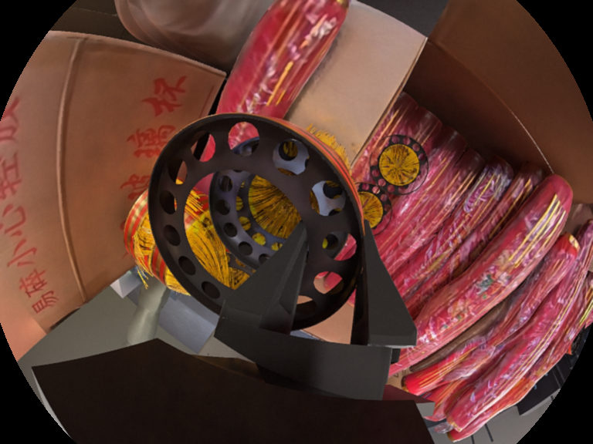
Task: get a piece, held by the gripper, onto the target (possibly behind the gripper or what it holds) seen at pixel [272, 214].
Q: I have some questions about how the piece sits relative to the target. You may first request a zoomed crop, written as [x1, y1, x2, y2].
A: [110, 0, 450, 340]
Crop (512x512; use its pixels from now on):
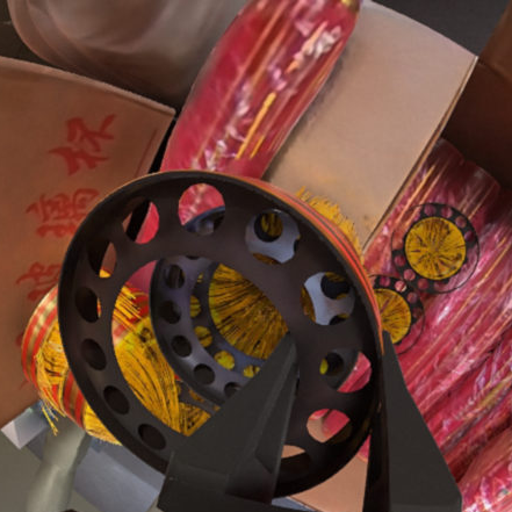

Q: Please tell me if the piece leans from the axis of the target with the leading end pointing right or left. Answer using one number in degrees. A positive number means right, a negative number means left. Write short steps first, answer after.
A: Leading end at [213, 342]
30 mm back along its center line: [185, 370]
If it were straight, that would be at [185, 369]
The difference has a component of 0.0 px left
At about 1.98 px/mm, that's 0.0 / 1.98 = 0.0 mm
Its tail end leans asin(0.0 / 30) = 0° that way
So: 0

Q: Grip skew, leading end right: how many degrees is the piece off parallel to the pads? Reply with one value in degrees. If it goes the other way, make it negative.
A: 0

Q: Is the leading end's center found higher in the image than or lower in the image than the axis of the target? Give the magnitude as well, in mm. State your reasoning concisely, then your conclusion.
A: Leading end at [213, 342], target at [244, 323]
Gap along the axis ≈ 63.2 mm
Pushed straight on, it lands at [253, 305]
Its miss has a component of 18.5 px up in the image
Scale that way ≈ 1.36 px/mm
Offset = 18.5 / 1.36 = 13.6 mm
So: 13.6 mm higher

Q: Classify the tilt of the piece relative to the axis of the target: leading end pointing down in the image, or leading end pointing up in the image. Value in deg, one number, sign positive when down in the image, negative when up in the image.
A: -1
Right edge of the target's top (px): [364, 334]
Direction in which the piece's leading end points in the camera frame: [0.24, -0.39, 0.89]
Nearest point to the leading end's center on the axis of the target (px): [204, 364]
